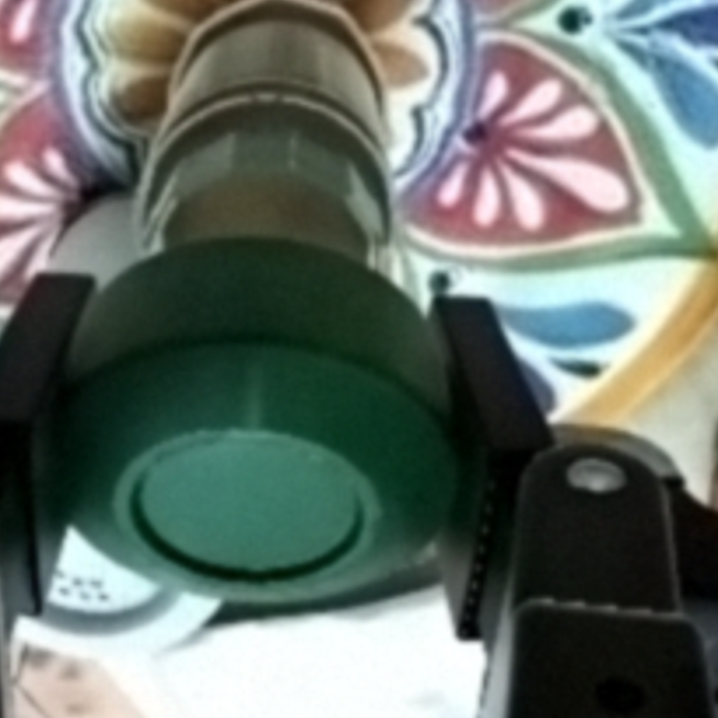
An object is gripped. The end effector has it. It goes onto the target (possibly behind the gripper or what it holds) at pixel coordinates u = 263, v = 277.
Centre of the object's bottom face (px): [257, 381]
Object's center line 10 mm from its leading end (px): [251, 451]
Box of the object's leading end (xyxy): [72, 235, 444, 497]
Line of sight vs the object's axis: 45°
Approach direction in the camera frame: [0.00, -0.33, 0.94]
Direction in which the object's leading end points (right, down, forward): [0.02, -0.53, 0.85]
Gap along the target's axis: 35.5 mm
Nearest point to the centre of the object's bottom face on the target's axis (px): [252, 422]
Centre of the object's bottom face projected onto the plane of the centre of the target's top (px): [267, 243]
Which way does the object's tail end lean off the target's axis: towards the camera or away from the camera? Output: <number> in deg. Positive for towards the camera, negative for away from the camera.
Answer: -13
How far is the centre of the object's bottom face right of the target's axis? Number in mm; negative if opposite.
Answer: 0.1
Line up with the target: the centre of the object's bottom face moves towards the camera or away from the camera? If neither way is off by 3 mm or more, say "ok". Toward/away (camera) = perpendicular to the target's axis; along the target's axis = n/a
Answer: Away
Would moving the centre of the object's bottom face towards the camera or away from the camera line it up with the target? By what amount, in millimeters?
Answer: 5.3 mm away
